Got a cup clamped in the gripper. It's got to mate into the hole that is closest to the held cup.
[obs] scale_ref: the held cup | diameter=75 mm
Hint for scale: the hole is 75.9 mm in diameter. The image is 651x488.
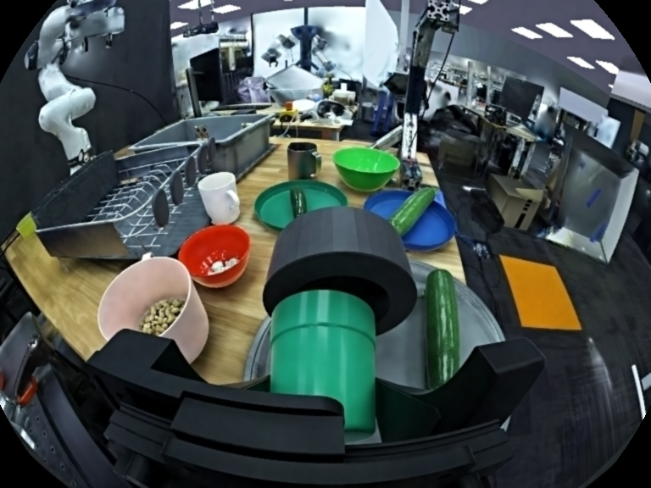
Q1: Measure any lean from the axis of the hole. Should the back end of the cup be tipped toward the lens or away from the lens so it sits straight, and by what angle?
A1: Away from the lens, 4.4°
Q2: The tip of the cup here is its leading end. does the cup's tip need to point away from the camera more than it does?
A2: no
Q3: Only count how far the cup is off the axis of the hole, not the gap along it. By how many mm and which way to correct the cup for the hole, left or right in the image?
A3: 13 mm right
